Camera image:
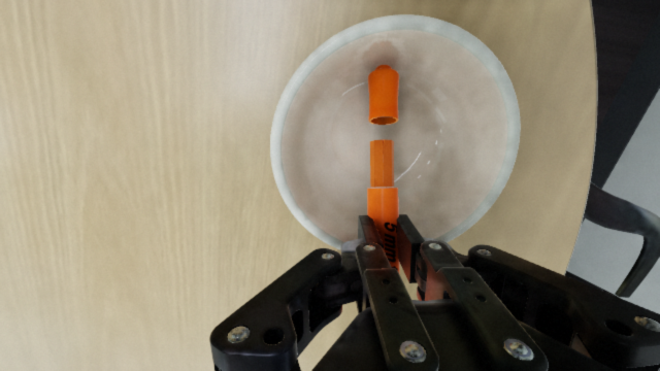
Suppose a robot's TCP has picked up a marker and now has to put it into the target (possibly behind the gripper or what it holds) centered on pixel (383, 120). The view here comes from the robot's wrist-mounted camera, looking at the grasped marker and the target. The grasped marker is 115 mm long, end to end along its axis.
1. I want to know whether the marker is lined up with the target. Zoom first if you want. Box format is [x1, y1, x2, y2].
[290, 50, 450, 210]
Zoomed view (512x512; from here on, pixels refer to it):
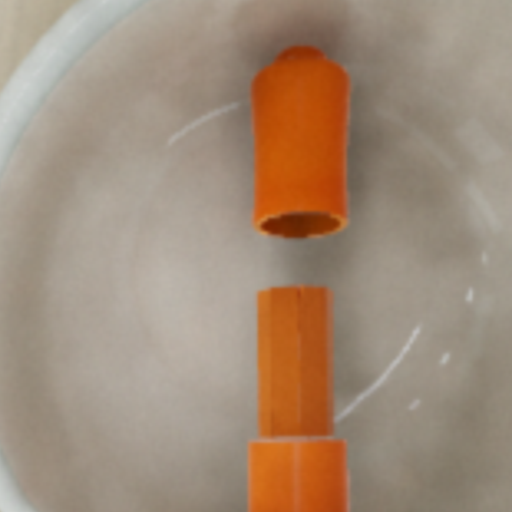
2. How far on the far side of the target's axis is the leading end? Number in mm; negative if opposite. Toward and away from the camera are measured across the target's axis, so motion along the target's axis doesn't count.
-4.9
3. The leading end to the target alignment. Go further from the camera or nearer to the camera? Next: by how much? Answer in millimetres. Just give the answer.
4.9 mm further
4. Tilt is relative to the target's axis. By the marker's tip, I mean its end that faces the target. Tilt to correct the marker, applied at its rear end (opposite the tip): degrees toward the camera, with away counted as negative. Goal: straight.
5°
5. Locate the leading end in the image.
(294, 291)
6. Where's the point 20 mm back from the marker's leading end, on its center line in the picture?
(296, 401)
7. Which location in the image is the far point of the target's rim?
(299, 236)
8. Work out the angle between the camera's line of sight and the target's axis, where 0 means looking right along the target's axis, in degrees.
73
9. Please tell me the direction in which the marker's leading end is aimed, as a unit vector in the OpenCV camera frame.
[-0.02, -1.00, -0.01]
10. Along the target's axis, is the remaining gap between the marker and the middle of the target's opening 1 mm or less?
no
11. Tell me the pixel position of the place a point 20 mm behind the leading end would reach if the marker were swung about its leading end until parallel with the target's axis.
(294, 401)
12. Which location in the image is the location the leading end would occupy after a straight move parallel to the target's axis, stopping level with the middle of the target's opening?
(294, 217)
